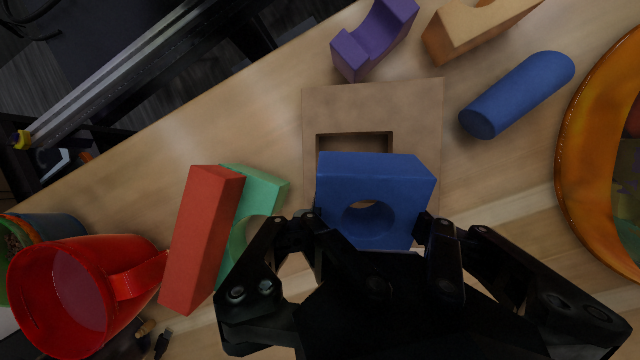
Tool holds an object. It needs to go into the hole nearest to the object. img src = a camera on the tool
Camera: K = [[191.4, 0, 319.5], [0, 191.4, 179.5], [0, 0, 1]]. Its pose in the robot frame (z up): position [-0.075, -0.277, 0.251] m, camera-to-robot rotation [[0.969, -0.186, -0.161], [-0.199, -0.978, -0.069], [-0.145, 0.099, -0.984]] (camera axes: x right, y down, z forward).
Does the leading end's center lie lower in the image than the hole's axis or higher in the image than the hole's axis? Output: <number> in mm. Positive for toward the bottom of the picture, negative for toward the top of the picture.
17.1

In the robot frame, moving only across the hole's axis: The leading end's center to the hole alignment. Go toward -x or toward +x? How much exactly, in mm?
2.8 mm -x

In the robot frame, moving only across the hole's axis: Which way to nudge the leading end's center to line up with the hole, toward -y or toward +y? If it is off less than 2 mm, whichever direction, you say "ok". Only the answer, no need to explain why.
+y

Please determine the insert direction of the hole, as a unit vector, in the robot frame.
[0.00, 0.00, -1.00]

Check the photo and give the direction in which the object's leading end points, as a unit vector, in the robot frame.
[0.00, 0.44, -0.90]

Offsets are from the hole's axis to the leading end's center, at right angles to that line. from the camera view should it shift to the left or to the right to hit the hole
to the left

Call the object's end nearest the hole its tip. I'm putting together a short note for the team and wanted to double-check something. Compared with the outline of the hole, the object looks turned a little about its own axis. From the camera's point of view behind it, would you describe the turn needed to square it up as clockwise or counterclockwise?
Counterclockwise

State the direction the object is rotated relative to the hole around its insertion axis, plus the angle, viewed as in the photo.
clockwise, 5°

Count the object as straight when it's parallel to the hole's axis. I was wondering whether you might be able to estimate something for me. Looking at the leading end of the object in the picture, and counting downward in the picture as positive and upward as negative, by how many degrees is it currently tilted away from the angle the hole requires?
-26°

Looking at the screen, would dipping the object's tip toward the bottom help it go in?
Yes

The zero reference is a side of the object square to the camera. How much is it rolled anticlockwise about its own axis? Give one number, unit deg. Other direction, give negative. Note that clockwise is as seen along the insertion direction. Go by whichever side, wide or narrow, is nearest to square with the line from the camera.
-18

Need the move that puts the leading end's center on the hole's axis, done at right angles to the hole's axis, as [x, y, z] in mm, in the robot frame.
[-2.8, 18.0, 0.0]

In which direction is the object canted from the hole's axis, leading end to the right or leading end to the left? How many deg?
5° left

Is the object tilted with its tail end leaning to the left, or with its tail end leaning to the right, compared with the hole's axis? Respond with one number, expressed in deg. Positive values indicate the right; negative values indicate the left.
5
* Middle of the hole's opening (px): [352, 170]
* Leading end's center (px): [360, 191]
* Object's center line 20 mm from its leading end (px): [364, 205]
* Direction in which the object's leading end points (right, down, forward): [0.04, -0.52, 0.85]
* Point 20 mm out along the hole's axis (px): [353, 171]
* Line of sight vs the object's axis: 36°

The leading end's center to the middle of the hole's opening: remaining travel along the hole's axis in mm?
Can't tell exactly when looking along the axis: about 8 to 29 mm. A side view would settle it.
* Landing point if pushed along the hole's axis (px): [358, 187]
